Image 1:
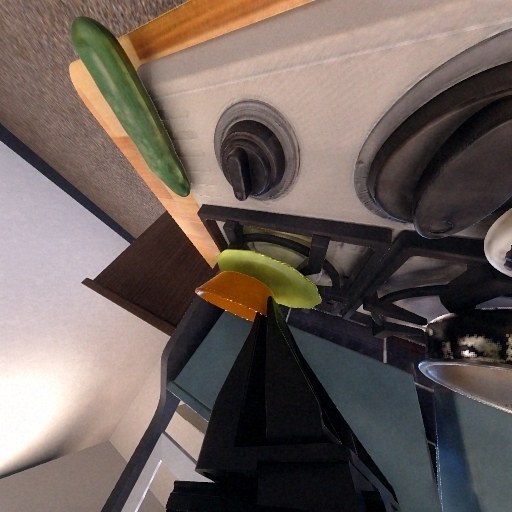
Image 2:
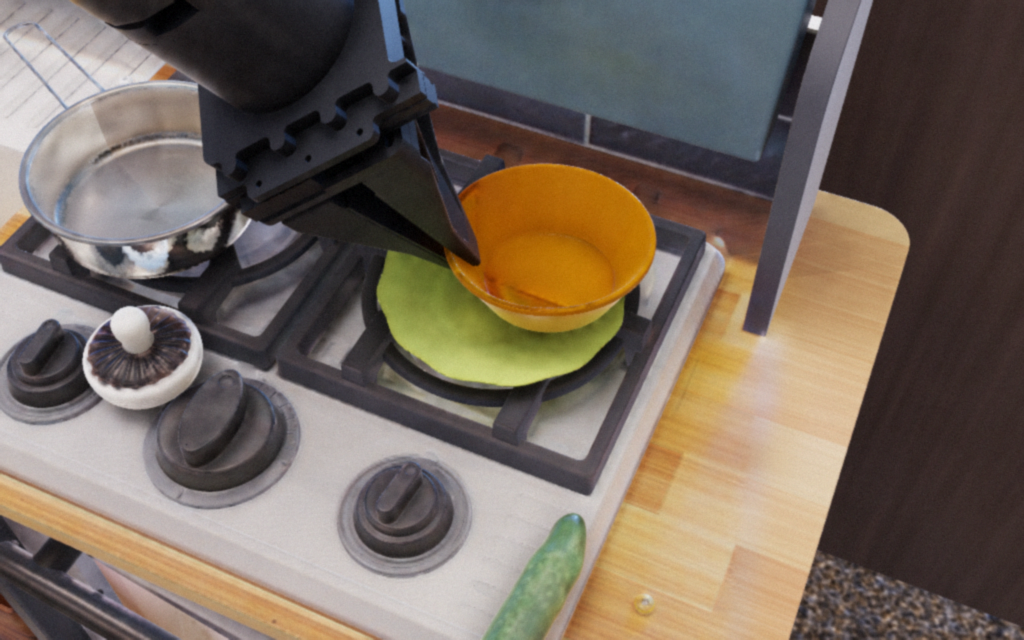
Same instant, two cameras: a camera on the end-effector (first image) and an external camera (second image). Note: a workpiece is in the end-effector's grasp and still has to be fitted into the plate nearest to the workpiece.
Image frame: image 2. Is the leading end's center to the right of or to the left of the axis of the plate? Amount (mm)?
Right, 16 mm

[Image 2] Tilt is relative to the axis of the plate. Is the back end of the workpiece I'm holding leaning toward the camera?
No.

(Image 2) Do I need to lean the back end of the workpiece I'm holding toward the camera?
Yes.

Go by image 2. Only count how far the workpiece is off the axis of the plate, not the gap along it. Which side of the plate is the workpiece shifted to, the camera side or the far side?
The camera side, 6 mm.

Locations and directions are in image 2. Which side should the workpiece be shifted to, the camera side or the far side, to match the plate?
The far side, 6 mm.
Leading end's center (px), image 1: (247, 283)
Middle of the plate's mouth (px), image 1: (264, 283)
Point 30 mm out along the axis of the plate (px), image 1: (251, 314)
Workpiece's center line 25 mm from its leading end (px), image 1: (236, 308)
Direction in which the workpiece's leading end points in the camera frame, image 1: [0.34, -0.82, 0.45]
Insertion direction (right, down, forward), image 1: [0.40, -0.78, 0.49]
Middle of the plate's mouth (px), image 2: (508, 280)
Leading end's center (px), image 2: (548, 283)
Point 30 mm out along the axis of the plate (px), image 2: (507, 228)
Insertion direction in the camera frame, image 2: [0.01, 0.63, 0.78]
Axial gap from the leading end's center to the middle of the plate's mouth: 5 mm
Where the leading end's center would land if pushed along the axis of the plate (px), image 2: (548, 291)
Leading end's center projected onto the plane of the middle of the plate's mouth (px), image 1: (249, 279)

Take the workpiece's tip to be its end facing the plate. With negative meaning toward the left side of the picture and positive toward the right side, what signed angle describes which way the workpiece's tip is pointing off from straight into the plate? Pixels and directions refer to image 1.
-4°

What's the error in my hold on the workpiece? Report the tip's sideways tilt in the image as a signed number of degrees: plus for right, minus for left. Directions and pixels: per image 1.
-4°
